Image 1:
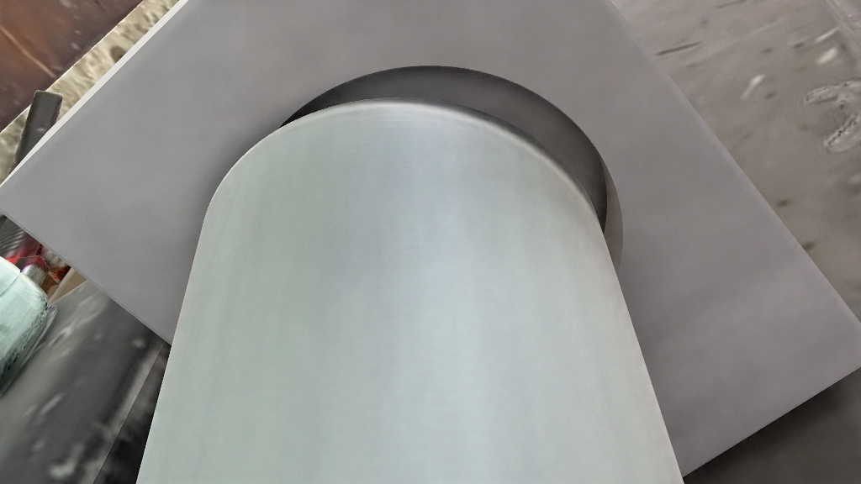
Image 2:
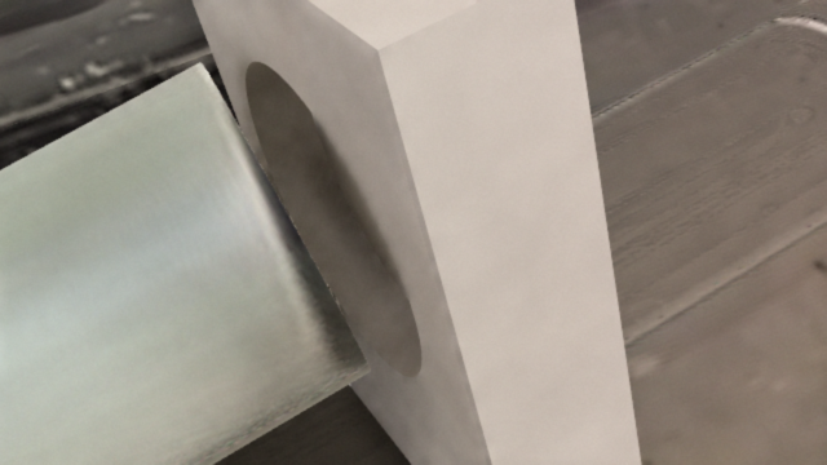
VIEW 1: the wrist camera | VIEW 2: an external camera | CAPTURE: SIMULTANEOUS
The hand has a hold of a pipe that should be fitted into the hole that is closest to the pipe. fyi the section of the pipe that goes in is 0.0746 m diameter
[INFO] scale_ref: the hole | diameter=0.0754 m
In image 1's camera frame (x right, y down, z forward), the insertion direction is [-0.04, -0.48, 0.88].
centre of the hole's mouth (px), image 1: (429, 254)
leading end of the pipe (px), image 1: (403, 272)
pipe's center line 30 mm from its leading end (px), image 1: (406, 391)
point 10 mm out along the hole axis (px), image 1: (432, 281)
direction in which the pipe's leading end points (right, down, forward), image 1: [-0.04, -0.61, 0.79]
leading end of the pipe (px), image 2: (289, 217)
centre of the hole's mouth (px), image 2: (329, 223)
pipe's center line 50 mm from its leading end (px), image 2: (78, 335)
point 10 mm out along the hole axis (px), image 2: (288, 244)
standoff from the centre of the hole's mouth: 6.9 mm
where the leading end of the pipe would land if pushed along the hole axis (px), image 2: (317, 202)
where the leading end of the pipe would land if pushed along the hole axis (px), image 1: (402, 253)

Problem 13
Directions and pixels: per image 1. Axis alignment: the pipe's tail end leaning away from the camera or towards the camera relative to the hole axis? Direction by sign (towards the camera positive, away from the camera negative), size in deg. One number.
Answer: -9

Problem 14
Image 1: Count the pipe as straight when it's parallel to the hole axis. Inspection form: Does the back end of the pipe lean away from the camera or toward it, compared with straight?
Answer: The back end leans 9° away from the camera.

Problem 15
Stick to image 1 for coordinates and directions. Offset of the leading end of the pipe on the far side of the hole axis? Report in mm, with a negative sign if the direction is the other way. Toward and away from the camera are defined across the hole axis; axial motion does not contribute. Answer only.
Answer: -0.4
